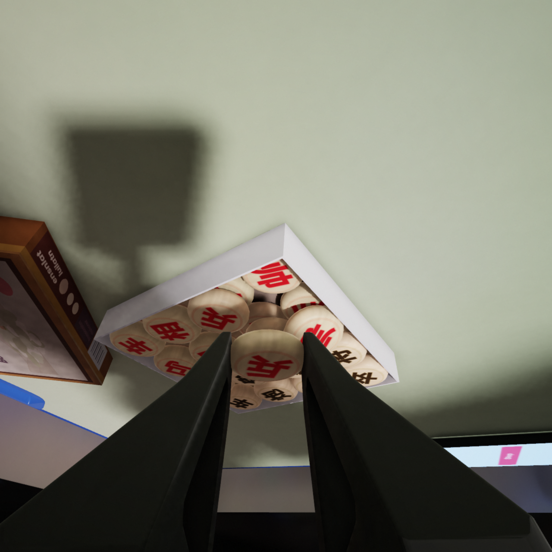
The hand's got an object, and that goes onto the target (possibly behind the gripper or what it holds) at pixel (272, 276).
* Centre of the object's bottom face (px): (267, 346)
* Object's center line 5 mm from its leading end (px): (267, 359)
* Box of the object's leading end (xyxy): [231, 326, 303, 363]
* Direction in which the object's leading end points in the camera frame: [-0.02, -0.74, 0.67]
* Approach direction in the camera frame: [0.06, -0.75, 0.66]
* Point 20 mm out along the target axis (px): (268, 318)
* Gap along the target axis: 28.9 mm
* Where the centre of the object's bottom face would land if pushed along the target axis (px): (272, 283)
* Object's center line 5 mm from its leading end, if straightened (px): (265, 359)
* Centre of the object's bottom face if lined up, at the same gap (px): (266, 340)

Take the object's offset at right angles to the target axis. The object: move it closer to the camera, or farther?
Closer

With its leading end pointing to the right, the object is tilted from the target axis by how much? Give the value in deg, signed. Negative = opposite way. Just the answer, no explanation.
-4

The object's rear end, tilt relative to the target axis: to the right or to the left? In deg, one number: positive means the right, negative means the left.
4
